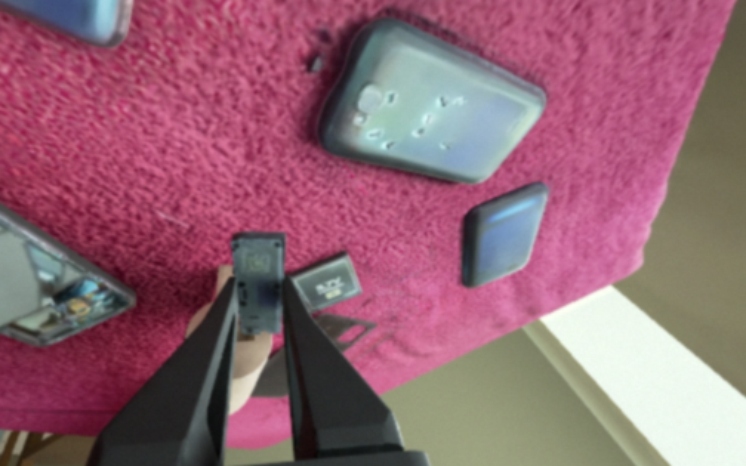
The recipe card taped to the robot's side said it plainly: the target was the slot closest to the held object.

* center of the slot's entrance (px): (230, 335)
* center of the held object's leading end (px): (261, 331)
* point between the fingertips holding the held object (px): (260, 284)
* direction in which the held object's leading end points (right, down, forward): [-0.05, 0.82, 0.58]
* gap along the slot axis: 0.0074 m
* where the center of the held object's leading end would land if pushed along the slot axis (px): (258, 338)
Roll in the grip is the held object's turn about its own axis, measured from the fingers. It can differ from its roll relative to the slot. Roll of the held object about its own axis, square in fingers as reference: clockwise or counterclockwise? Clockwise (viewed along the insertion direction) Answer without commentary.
clockwise
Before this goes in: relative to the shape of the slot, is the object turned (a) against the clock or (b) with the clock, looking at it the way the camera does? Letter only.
b
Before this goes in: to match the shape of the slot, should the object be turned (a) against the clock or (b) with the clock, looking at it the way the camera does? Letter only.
a
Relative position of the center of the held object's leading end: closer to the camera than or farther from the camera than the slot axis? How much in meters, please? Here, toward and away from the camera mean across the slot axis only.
farther, 0.0031 m
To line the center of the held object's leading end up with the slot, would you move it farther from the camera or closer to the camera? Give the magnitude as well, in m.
closer, 0.0031 m
